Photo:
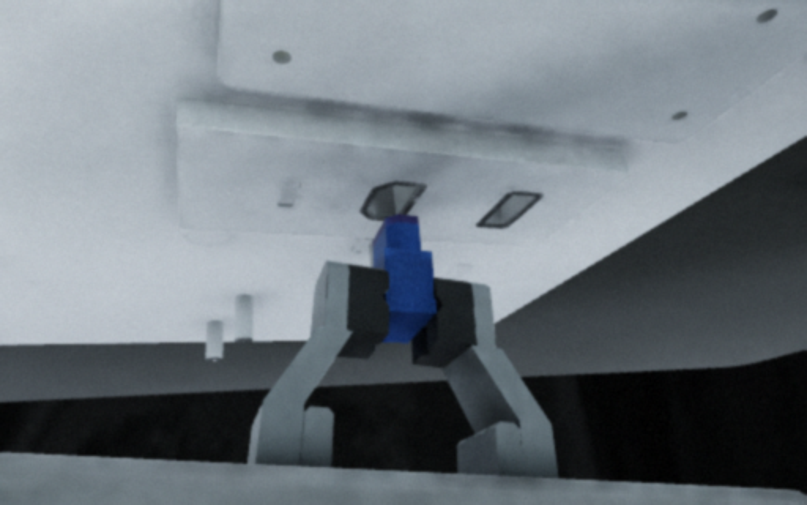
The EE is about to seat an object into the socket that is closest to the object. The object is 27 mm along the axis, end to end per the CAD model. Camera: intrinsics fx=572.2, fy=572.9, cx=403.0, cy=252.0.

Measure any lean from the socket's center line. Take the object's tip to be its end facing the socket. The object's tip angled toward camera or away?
away

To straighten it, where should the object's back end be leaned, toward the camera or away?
It should be leaned away from the camera.

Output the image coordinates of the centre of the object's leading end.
(393, 231)

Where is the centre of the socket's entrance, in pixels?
(390, 202)

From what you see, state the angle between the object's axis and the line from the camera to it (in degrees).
60

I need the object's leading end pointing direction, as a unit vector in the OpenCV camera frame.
[-0.08, -0.88, 0.46]

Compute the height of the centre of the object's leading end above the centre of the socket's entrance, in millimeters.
9.7

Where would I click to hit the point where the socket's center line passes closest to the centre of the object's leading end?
(393, 234)

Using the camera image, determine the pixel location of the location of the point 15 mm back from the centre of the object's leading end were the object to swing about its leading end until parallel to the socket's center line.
(398, 284)

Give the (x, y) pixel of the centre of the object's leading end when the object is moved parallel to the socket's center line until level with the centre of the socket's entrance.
(389, 199)
